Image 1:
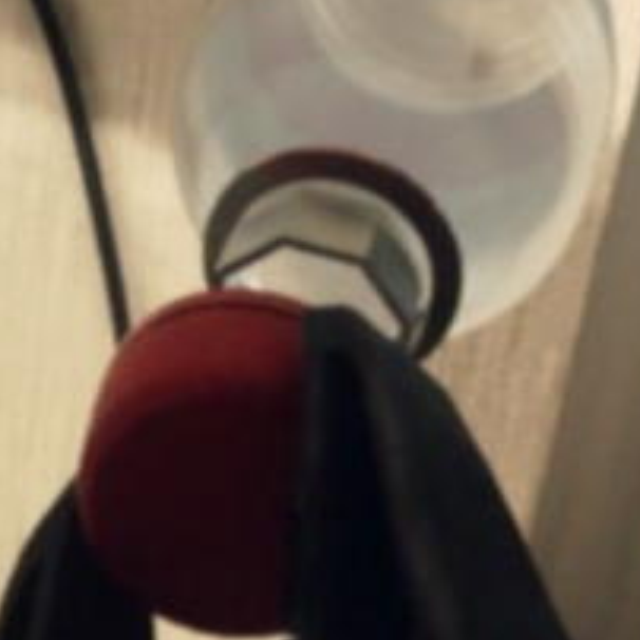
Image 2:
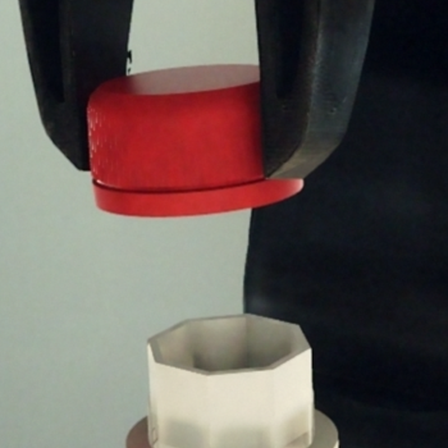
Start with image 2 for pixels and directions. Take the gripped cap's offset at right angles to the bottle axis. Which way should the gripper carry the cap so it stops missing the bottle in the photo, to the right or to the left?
It should carry it to the right.
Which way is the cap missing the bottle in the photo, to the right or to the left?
It's missing it to the left.
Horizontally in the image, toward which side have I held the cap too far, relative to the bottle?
The left.
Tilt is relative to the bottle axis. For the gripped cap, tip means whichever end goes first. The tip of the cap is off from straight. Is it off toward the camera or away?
toward
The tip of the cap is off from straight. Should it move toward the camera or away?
away
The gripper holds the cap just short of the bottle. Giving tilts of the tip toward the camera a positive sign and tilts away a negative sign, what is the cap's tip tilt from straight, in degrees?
+6°
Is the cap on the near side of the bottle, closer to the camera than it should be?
Yes
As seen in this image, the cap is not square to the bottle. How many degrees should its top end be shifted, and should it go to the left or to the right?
3 degrees, to the right
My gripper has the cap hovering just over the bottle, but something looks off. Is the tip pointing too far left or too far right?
Too far right.
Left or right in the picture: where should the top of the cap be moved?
Right
